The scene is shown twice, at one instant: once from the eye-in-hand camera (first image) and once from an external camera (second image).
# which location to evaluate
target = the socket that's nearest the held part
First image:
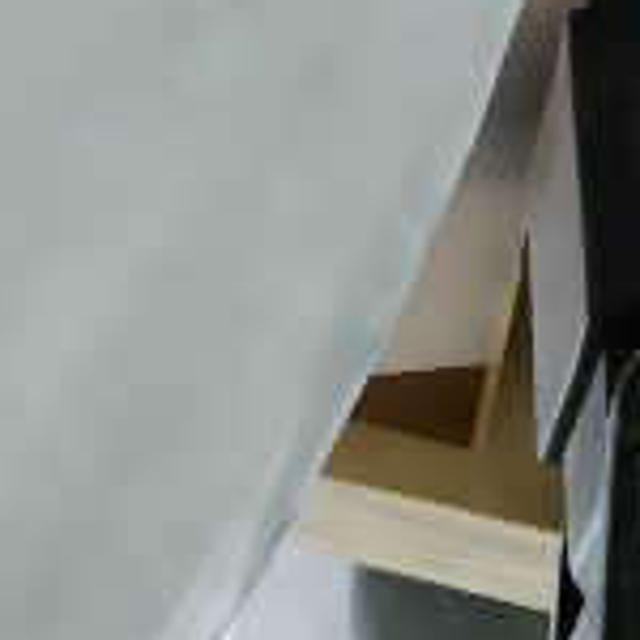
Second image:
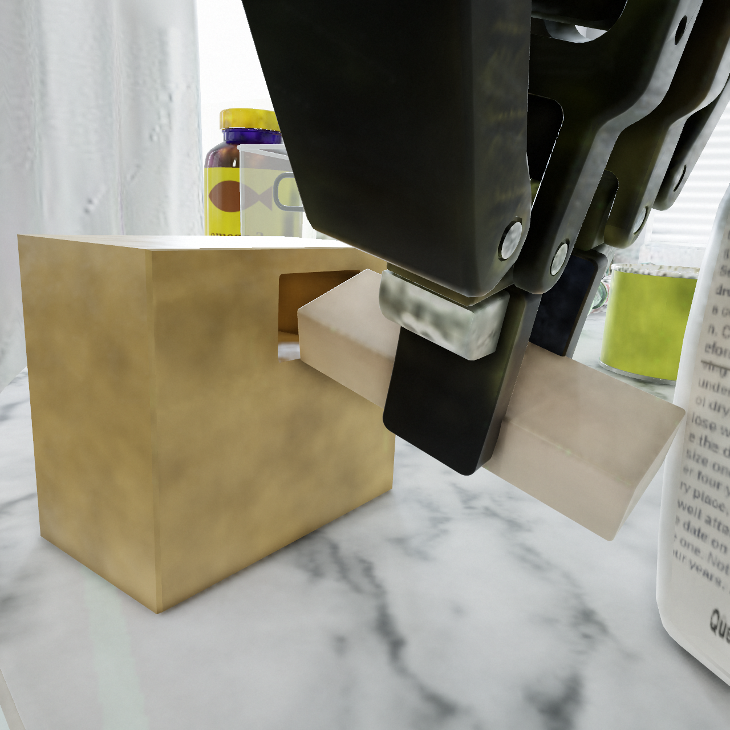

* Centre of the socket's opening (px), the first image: x=358, y=315
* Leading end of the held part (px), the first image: x=356, y=311
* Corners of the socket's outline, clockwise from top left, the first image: x=241, y=187, x=524, y=255, x=482, y=453, x=184, y=379
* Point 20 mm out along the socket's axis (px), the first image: x=361, y=252
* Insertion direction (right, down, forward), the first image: [-0.04, 0.46, 0.89]
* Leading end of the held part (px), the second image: x=333, y=312
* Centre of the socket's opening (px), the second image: x=321, y=313
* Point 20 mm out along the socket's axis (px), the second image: x=389, y=324
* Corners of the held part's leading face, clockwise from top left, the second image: x=295, y=308, x=367, y=266, x=366, y=316, x=298, y=360
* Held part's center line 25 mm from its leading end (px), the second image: x=417, y=355
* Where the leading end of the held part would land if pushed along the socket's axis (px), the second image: x=322, y=310
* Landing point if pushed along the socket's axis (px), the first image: x=355, y=321
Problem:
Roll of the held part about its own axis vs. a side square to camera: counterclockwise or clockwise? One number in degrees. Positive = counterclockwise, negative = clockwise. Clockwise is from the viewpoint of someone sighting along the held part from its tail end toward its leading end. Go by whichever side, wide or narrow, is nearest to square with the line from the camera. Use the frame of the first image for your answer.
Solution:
15
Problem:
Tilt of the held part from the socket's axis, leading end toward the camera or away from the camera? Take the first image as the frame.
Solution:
Toward
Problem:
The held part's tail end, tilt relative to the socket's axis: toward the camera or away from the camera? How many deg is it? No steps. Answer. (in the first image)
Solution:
15° away
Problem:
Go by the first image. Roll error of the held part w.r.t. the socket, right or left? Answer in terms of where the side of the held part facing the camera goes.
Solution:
Right
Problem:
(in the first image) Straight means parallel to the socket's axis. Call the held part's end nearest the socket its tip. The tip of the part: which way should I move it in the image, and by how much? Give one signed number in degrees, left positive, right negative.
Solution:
-2°
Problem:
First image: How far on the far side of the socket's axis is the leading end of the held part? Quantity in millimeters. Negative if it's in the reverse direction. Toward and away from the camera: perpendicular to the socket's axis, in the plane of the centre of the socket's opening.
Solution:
-1
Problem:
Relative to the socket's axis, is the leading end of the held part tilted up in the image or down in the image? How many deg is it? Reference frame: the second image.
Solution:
15° up
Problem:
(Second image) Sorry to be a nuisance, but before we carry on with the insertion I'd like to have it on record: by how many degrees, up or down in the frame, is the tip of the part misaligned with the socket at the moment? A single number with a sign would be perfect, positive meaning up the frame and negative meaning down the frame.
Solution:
+15°
